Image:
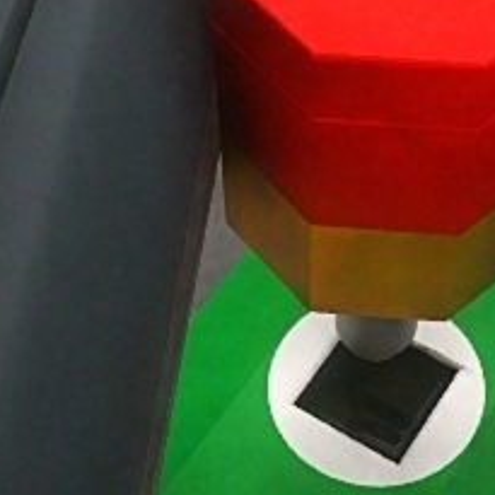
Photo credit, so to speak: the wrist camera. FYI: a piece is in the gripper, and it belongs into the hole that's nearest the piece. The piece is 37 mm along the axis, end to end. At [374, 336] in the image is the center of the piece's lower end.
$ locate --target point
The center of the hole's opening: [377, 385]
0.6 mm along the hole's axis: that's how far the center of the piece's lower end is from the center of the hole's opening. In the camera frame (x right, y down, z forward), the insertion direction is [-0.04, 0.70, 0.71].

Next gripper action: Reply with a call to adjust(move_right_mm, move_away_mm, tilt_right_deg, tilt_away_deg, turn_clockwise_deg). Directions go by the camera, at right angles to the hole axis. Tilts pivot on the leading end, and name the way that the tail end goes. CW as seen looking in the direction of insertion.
adjust(0.3, -3.0, -1, 5, 0)
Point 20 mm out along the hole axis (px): [390, 175]
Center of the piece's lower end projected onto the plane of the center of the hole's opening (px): [374, 341]
